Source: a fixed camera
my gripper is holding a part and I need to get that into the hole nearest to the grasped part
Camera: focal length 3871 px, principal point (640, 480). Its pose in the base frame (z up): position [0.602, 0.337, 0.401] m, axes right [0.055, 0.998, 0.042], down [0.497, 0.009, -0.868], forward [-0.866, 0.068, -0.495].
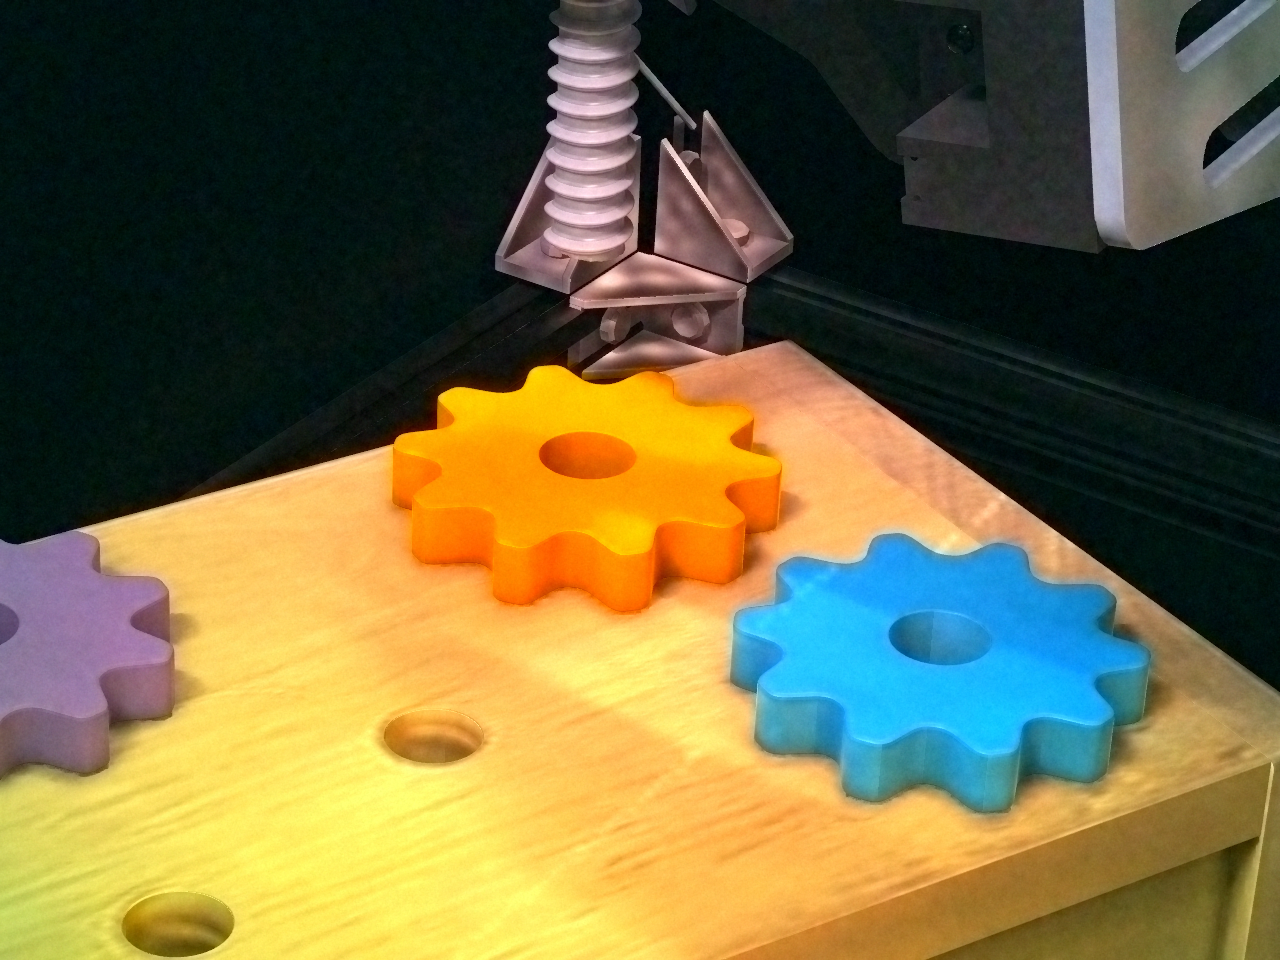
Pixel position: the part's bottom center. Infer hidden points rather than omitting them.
(584, 246)
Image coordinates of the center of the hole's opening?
(587, 454)
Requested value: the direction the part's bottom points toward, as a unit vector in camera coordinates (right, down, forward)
[-0.04, 0.86, 0.51]
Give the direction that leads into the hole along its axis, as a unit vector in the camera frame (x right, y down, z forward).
[-0.04, 0.87, 0.50]
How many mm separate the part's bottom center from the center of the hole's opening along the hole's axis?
30.5 mm
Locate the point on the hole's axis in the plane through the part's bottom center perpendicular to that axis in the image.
(595, 258)
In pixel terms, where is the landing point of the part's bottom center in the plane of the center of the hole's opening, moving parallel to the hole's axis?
(576, 442)
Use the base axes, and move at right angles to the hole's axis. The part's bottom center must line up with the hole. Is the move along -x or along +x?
+x
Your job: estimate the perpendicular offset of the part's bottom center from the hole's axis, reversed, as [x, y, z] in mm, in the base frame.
[3.5, 1.3, 0.0]
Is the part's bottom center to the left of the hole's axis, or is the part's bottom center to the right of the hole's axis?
Left
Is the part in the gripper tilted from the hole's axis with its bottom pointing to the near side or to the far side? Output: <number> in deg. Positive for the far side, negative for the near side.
1
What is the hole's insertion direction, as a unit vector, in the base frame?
[0.00, 0.00, -1.00]
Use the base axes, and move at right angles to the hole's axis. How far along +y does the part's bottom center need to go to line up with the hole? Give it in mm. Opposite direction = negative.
1.3
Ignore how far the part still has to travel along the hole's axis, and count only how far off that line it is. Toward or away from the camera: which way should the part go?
Toward the camera
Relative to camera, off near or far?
Far
